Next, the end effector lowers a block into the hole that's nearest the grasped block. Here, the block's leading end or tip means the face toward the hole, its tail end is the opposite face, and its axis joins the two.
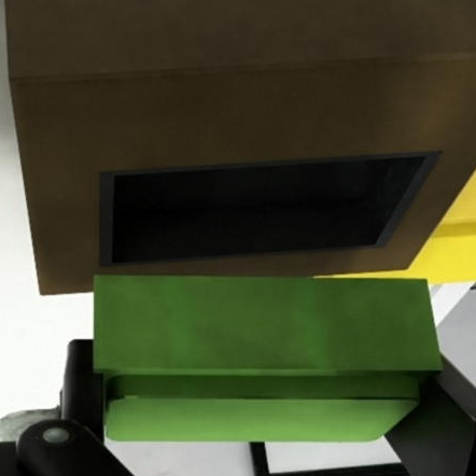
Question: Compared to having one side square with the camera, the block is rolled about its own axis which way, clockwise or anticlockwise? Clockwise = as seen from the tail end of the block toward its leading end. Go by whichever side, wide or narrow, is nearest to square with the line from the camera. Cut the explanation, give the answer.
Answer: clockwise
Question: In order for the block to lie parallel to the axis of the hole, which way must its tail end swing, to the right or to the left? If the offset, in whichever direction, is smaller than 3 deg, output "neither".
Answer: right
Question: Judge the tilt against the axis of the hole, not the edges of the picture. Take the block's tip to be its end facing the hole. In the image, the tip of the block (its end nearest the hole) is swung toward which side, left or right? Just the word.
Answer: right
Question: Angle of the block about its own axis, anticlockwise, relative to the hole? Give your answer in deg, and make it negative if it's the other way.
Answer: -1
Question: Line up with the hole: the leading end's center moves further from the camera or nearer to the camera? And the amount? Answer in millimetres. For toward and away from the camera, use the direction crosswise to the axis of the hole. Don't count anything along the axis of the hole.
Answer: further, 2 mm
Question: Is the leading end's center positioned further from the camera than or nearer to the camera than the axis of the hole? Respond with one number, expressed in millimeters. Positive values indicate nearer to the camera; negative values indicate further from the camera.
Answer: 2
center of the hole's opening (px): (257, 213)
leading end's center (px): (245, 314)
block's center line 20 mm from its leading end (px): (252, 403)
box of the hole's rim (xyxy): [111, 156, 426, 263]
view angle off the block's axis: 63 deg
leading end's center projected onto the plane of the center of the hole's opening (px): (227, 214)
